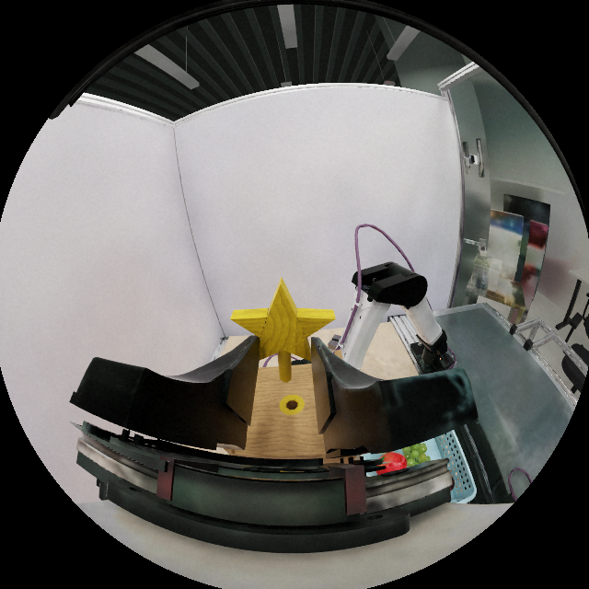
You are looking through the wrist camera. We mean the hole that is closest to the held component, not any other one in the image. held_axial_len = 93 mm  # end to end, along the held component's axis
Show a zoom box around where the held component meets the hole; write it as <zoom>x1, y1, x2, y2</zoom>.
<zoom>250, 330, 350, 430</zoom>
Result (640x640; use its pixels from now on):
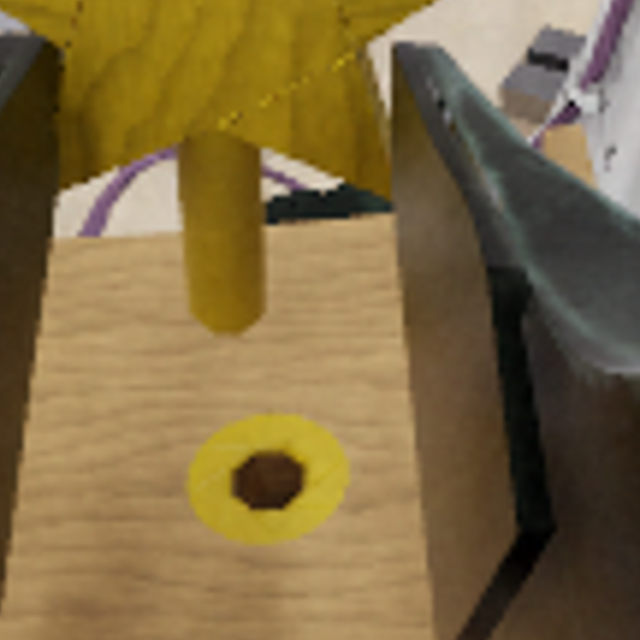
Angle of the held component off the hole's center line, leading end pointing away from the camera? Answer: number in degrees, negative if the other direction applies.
5
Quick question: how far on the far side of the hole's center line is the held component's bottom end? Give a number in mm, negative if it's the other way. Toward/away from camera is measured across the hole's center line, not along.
4
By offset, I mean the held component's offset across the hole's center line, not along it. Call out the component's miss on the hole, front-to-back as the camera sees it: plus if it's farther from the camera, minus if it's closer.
+4 mm
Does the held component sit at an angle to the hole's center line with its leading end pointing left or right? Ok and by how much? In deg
7° left
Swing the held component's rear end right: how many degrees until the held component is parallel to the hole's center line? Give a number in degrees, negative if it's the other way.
-7
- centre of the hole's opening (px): (267, 477)
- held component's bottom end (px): (228, 313)
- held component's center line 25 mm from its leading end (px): (221, 189)
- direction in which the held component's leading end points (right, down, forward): [0.01, 0.87, 0.49]
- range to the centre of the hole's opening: 20.7 cm
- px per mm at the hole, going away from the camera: 5.4
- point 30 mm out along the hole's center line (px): (233, 356)
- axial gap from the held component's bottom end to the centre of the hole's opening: 34 mm
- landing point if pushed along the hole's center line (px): (266, 453)
